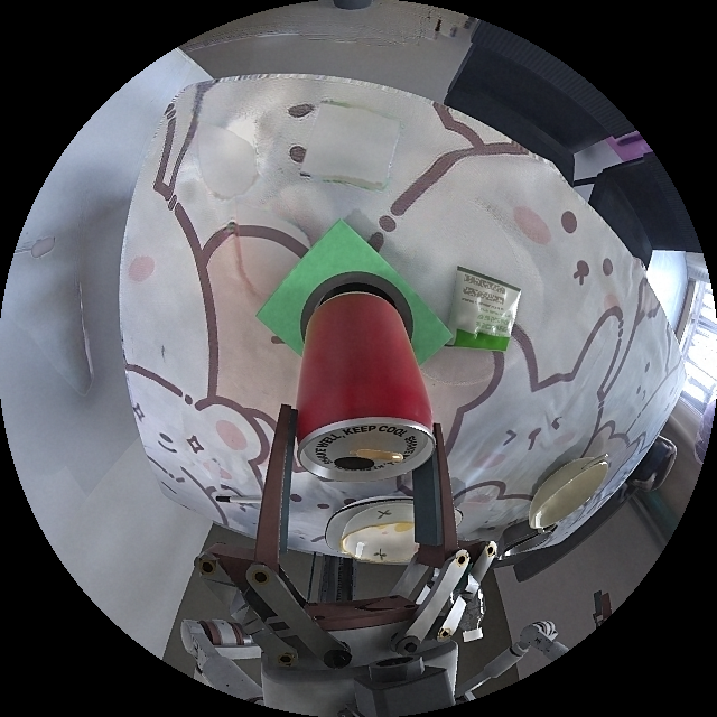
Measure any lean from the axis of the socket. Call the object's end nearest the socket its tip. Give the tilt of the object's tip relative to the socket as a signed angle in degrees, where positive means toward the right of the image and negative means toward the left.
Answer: -7°
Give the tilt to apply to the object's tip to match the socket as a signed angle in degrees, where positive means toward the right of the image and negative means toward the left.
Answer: +7°
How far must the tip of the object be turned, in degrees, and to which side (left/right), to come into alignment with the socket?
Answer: 7 degrees, right
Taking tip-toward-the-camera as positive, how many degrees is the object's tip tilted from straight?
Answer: 18 degrees
